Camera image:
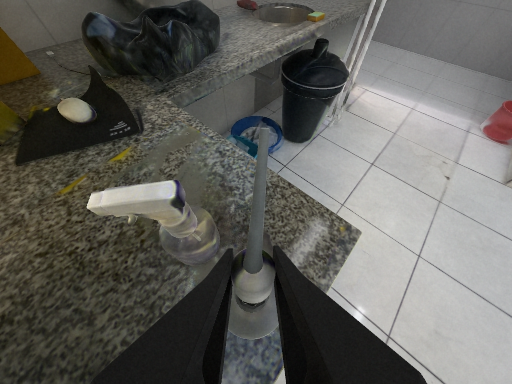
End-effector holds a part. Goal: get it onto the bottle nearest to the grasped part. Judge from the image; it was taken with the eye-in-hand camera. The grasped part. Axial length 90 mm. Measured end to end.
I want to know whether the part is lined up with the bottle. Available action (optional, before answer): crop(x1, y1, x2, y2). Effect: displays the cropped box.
crop(190, 180, 340, 330)
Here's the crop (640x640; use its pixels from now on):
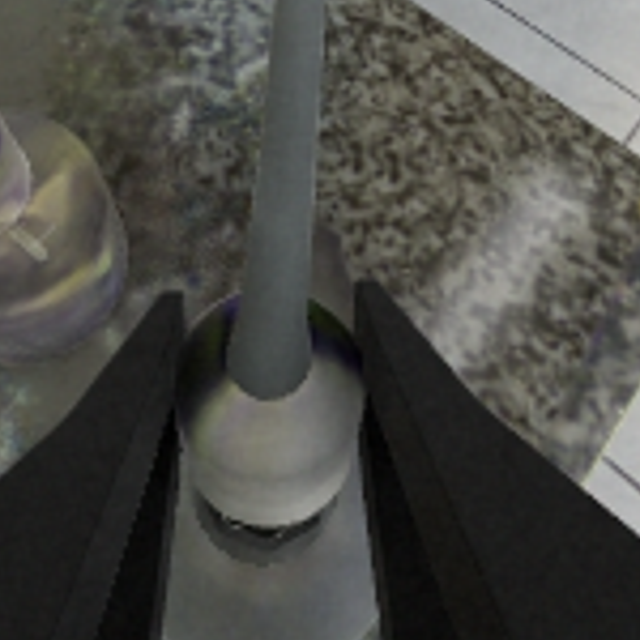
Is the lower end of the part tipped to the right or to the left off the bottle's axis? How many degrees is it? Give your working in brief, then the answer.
Lower end at [269, 429]
50 mm back along its center line: [269, 237]
If it were straight, that would be at [277, 364]
The difference has a component of 8.4 px to the left
At about 10.49 px/mm, that's 8.4 / 10.49 = 0.8 mm
Its tail end leans asin(0.8 / 50) = 1° that way, so its lower end points to the right
Answer: 1 degree right
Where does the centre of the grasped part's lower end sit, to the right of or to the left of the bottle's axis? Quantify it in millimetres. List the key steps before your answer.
Lower end at [269, 429], bottle at [265, 470]
Gap along the axis ≈ 4.0 mm
Pushed straight on, it lands at [268, 432]
Its miss has a component of 2.8 px to the right
Scale that way ≈ 6.77 px/mm
Offset = 2.8 / 6.77 = 0.4 mm
Answer: 0.4 mm right
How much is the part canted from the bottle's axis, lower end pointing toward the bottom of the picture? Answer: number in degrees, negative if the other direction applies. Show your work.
Lower end at [269, 429]
50 mm back along its center line: [269, 237]
If it were straight, that would be at [277, 364]
The difference has a component of 129.8 px toward the top of the picture
At about 10.67 px/mm, that's 129.8 / 10.67 = 12.2 mm
Its tail end leans asin(12.2 / 50) = 14° that way, so its lower end points toward the bottom of the picture
Answer: 14
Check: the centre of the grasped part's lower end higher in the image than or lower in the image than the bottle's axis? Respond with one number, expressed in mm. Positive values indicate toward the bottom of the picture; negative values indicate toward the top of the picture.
-5.0
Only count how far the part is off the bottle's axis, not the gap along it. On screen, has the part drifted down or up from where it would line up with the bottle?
Up
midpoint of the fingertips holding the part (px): [269, 319]
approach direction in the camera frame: [-0.03, 0.53, 0.85]
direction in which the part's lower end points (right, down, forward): [-0.01, 0.72, 0.69]
